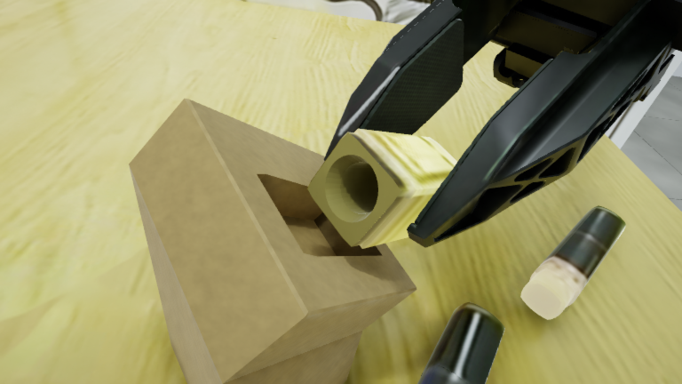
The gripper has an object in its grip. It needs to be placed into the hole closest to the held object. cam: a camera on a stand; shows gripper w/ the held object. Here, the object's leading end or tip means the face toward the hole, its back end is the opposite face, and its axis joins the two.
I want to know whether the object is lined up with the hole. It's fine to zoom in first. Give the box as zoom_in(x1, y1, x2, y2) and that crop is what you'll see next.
zoom_in(230, 80, 510, 360)
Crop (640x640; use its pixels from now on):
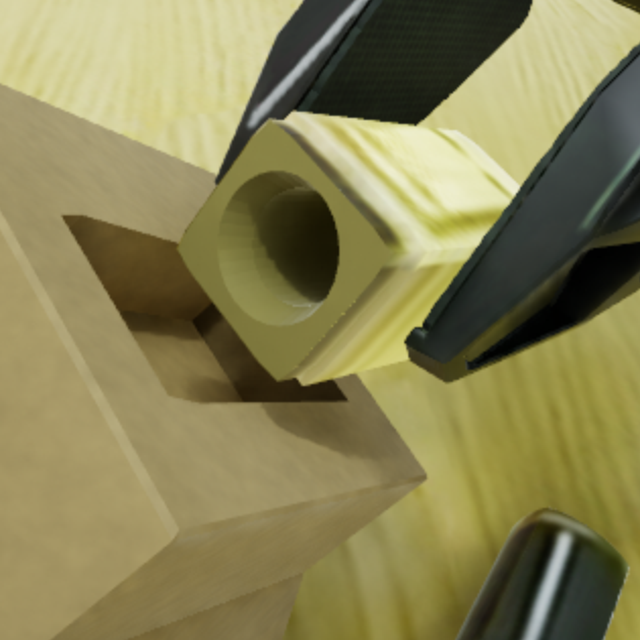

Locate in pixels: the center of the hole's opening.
(221, 317)

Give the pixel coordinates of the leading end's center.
(329, 302)

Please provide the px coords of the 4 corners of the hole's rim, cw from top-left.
(56, 208), (252, 262), (349, 402), (172, 403)

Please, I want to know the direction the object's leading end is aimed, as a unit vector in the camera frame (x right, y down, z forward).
[-0.52, 0.71, 0.47]

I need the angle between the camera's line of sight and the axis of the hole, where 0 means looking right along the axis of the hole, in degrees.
69 degrees

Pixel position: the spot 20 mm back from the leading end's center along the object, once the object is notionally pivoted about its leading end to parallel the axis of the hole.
(455, 194)

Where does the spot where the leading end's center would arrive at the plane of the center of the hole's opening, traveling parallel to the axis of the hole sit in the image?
(278, 346)

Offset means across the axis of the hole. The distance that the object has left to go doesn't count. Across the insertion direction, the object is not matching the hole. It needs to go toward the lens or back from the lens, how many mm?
Toward the lens, 8.5 mm.

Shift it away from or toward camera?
Toward

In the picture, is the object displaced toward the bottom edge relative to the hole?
Yes

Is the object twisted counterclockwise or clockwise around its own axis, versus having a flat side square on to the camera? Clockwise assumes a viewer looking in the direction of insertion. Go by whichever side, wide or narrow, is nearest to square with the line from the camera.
clockwise

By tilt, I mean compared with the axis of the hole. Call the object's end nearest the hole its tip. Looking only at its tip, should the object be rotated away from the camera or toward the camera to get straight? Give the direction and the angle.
Toward the camera, 13°

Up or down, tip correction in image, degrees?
Up 9°

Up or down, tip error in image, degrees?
Down 9°

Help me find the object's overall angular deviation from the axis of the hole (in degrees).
16 degrees
